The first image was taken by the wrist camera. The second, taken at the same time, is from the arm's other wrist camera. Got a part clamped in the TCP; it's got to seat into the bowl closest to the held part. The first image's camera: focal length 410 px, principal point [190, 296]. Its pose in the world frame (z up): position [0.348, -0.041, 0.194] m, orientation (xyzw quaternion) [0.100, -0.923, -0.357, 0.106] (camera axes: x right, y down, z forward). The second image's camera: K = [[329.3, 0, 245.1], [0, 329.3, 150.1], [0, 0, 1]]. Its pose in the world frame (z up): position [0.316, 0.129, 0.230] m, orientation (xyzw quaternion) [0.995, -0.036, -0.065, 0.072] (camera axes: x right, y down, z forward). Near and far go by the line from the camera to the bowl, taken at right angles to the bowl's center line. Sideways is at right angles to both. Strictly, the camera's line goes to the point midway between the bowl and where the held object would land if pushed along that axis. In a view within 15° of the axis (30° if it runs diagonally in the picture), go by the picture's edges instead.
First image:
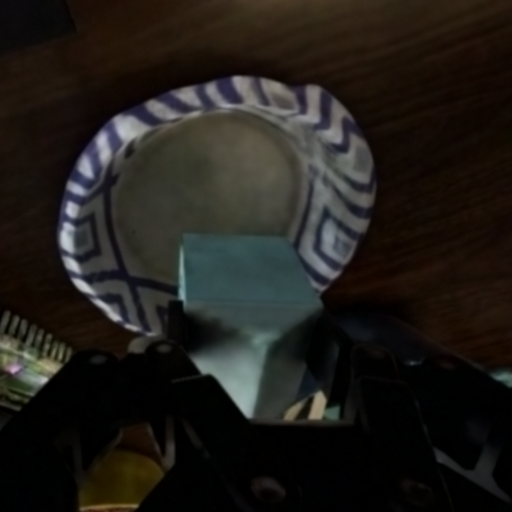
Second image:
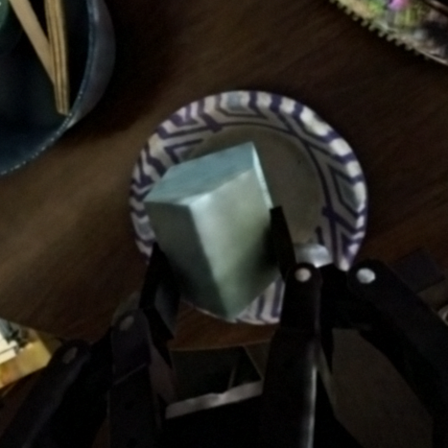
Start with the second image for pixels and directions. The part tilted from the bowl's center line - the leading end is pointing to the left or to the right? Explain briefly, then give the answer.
Leading end at [224, 193]
50 mm back along its center line: [217, 233]
If it were straight, that would be at [204, 223]
The difference has a component of 16.1 px to the right
At about 2.24 px/mm, that's 16.1 / 2.24 = 7.2 mm
Its tail end leans asin(7.2 / 50) = 8° that way, so its leading end points to the left
Answer: Left
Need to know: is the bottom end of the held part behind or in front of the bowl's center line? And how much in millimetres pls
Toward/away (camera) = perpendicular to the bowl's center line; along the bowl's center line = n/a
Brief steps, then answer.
The second image: leading end at [224, 193], bowl at [242, 215]
The first image: leading end at [229, 279], bowl at [221, 243]
Let g be the gap along the axis, d the offset away from the second image's camera, and s the offset to the right in the second image
s ≈ -15.8 mm
In the second image it looks -8.4 mm out along the axis: 0.36 g + 0.93 d + 0.1 s = -8.4
In the first image it looks 18.4 mm out along the axis: 0.61 g - 0.36 d - 0.71 s = 18.4
Solving: g = 6.1 mm, d = -9.7 mm
Answer: In front, 9.7 mm
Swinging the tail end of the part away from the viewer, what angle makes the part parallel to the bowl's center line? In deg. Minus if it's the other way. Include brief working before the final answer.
If it were straight, the part would be seen about 19° from end-on
It's seen about 21° from end-on
Its tail end leans 21 - 19 = 2° away from the viewer, so its leading end points toward the viewer
Answer: -2
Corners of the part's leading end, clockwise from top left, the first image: [180, 232], [287, 234], [270, 319], [177, 318]
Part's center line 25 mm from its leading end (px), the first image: [235, 310]
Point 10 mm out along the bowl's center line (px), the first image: [225, 255]
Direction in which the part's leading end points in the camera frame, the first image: [-0.04, -0.59, 0.80]
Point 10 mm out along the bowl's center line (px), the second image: [240, 221]
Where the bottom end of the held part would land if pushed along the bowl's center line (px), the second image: [226, 190]
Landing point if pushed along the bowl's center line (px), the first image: [226, 271]
